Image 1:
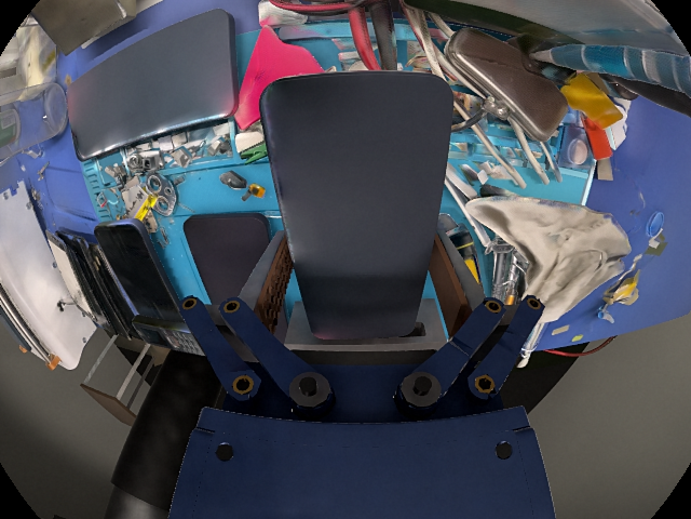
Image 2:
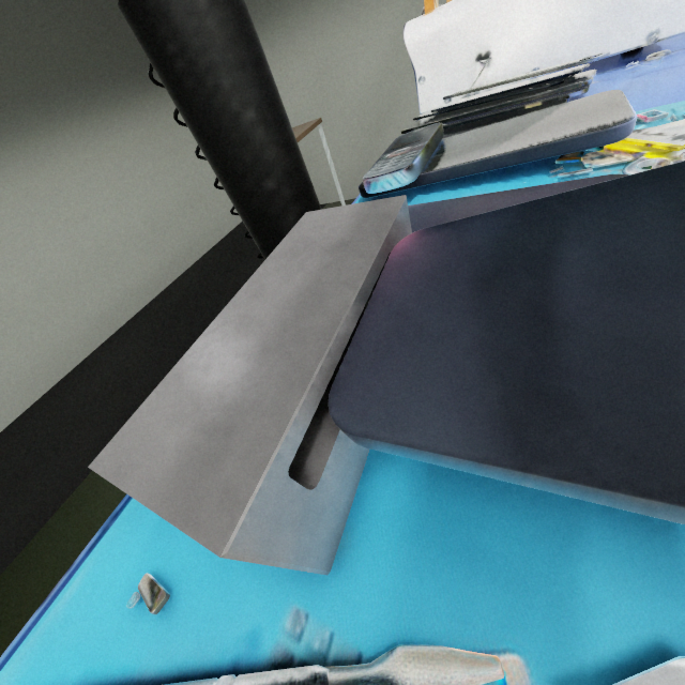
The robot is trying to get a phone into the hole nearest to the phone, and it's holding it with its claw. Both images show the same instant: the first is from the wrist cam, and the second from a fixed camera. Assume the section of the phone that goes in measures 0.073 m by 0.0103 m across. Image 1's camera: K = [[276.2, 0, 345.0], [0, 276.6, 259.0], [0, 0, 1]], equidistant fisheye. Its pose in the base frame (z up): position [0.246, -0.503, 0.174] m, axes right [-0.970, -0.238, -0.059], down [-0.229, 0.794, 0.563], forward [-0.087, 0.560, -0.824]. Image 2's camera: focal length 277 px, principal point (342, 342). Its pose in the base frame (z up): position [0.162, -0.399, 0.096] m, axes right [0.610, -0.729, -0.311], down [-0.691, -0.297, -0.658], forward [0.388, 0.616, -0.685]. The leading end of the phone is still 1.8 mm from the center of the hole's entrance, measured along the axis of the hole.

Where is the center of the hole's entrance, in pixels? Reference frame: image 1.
(374, 330)
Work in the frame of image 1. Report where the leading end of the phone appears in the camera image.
(362, 333)
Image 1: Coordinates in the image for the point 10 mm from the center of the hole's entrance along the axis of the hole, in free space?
(374, 321)
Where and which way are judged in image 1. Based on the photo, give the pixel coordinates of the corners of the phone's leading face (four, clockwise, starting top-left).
(320, 328), (404, 325), (405, 337), (320, 340)
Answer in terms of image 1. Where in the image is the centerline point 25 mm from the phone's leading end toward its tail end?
(362, 314)
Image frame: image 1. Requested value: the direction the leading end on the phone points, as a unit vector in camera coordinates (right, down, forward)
[0.06, 0.73, 0.68]
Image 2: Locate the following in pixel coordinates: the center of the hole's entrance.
(359, 349)
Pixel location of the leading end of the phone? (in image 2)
(371, 318)
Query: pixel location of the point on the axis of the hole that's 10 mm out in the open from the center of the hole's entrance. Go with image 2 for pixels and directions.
(392, 352)
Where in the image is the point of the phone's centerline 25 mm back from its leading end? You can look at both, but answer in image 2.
(459, 311)
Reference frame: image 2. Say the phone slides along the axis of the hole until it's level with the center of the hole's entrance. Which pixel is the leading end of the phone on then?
(365, 318)
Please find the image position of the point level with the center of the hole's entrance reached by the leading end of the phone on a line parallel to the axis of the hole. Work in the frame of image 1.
(362, 335)
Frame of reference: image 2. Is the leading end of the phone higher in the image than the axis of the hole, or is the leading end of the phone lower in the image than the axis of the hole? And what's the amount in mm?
higher, 9 mm
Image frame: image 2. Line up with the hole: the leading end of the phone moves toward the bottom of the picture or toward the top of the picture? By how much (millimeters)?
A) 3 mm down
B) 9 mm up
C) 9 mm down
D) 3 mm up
C
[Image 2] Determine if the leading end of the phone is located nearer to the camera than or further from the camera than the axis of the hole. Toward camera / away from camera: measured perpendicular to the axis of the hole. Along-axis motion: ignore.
further
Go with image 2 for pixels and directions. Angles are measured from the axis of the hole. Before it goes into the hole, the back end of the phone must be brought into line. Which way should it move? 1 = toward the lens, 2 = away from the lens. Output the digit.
2
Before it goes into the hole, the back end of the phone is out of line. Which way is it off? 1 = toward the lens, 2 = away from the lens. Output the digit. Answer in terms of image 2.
1
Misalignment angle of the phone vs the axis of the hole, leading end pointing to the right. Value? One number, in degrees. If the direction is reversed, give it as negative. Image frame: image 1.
0
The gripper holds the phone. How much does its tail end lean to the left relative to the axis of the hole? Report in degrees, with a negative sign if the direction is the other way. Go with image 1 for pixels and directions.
0
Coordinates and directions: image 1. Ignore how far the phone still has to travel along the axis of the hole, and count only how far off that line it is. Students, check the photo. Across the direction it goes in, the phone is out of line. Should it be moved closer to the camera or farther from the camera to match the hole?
Farther
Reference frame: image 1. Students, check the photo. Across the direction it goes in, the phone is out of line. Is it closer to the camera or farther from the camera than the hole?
Closer
